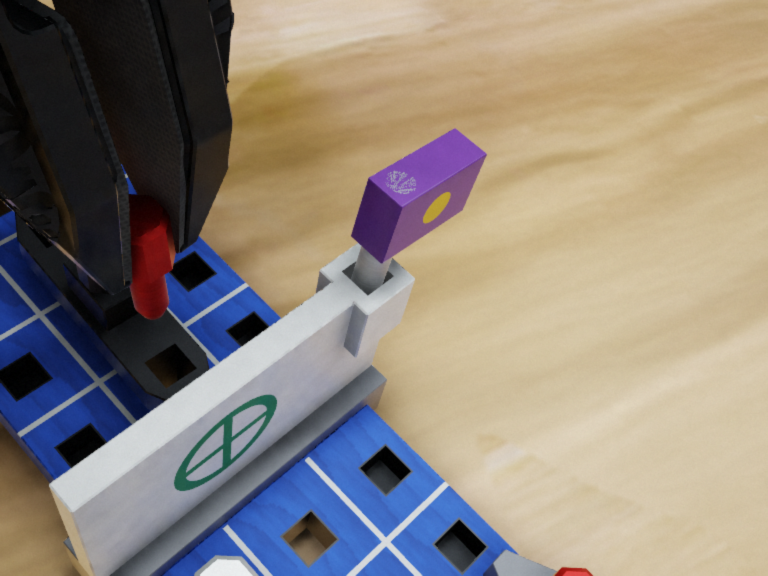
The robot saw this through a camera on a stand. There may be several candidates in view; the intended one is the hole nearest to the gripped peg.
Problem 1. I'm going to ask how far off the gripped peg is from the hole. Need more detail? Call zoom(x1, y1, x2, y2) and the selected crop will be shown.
zoom(0, 160, 300, 460)
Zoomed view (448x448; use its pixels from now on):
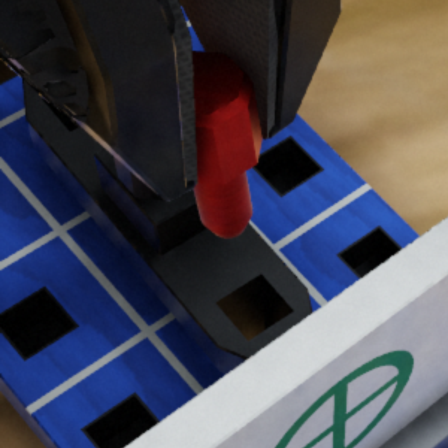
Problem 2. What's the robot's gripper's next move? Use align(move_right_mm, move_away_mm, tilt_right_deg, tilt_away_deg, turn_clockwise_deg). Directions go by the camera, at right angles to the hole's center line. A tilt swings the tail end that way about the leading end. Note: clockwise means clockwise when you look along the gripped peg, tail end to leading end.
align(2.4, -0.6, 4, -4, 0)
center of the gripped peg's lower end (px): [229, 226]
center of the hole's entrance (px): [254, 306]
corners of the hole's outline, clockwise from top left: [215, 302], [261, 273], [294, 311], [248, 341]
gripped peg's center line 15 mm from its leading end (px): [213, 151]
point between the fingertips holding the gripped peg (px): [221, 154]
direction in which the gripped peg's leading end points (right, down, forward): [-0.09, 0.60, 0.79]
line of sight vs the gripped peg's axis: 36°
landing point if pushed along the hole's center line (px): [236, 304]
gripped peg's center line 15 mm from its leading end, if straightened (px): [222, 156]
